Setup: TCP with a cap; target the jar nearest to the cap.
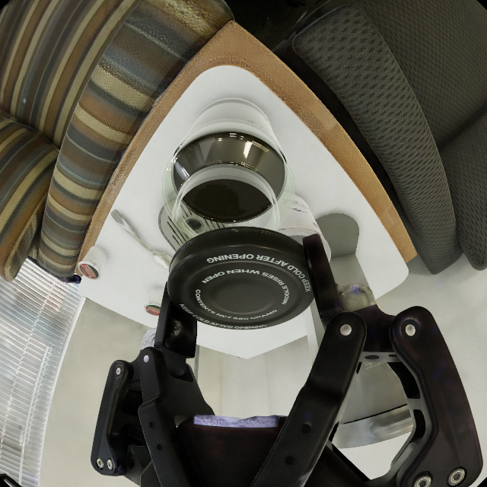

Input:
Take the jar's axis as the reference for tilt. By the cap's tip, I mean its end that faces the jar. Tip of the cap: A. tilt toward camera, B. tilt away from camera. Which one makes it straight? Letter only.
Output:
B
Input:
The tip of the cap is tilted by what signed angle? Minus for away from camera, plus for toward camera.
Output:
+2°
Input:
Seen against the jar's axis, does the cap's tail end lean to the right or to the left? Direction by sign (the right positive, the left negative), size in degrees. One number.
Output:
-1
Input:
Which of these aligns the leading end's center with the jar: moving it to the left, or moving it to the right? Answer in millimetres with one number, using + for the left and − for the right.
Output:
9
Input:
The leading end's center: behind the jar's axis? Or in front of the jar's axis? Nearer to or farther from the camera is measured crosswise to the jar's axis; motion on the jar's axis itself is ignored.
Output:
Behind
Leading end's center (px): (242, 281)
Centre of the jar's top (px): (225, 224)
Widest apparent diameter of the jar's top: 108 px
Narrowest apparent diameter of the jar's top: 86 px
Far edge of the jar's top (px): (226, 261)
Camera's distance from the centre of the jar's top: 12.9 cm
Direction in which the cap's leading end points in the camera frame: [0.00, -0.70, 0.71]
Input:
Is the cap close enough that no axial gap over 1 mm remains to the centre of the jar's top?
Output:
No
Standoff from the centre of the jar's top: 35 mm
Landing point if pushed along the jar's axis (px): (241, 232)
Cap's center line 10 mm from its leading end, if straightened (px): (242, 299)
